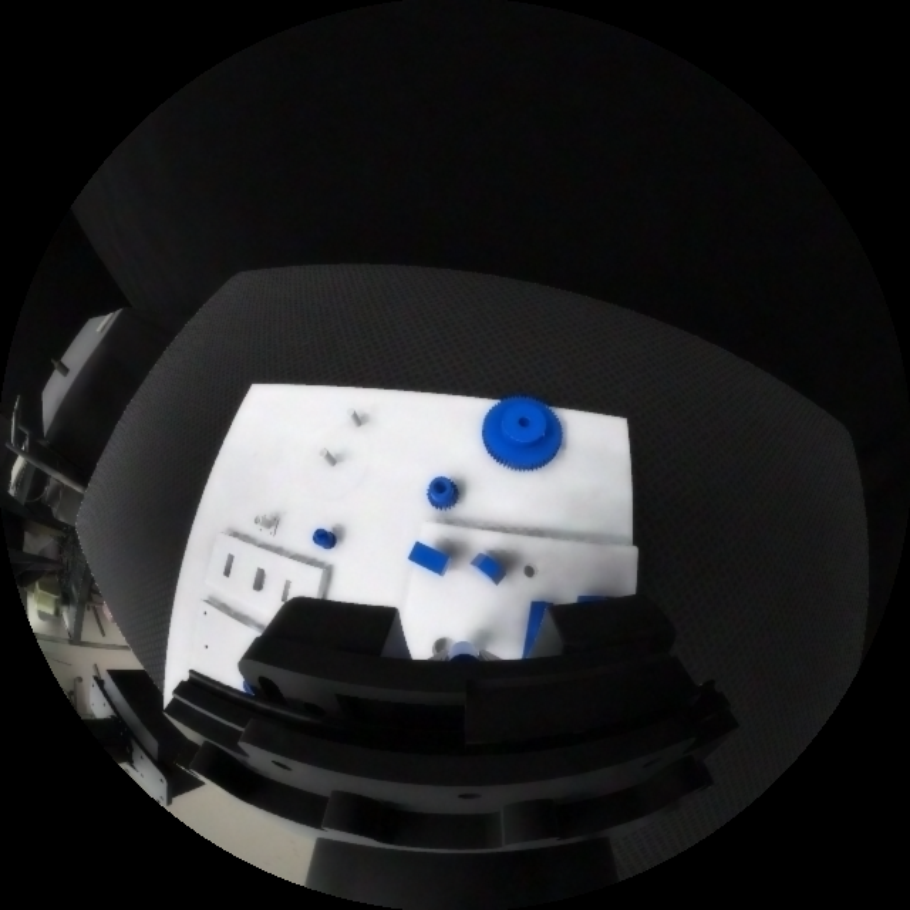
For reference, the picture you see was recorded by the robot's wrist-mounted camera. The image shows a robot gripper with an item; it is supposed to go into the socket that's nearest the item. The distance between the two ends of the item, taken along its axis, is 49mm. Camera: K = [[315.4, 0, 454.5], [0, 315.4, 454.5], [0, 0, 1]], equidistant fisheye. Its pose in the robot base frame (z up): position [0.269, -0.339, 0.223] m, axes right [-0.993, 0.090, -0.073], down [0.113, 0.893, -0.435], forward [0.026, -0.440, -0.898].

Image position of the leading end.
(463,653)
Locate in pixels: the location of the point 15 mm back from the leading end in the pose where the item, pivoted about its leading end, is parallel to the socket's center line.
(461,658)
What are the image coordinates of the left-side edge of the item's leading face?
(449,653)
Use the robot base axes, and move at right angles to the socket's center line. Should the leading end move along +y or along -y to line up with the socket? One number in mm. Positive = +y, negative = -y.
-1.2
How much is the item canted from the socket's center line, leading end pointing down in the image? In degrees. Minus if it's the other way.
+1
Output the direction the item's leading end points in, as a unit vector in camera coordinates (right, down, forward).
[0.01, 0.45, 0.89]
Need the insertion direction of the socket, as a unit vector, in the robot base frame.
[0.00, 0.00, -1.00]
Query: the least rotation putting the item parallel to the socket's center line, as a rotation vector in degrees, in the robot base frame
[-1, 3, 0]
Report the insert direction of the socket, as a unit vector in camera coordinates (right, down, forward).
[0.07, 0.43, 0.90]
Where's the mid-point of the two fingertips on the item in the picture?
(462,656)
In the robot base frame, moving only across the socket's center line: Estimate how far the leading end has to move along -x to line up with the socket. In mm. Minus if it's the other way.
-11.1
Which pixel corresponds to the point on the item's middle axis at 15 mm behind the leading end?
(463,658)
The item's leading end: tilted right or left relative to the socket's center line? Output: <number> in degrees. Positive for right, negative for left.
-3
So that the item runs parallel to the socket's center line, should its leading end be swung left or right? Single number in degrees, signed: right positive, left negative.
+3
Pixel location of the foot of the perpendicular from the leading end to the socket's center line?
(443,653)
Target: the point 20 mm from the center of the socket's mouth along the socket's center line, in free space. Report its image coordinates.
(442,655)
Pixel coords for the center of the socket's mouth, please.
(445,650)
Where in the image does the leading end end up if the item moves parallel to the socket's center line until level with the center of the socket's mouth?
(464,650)
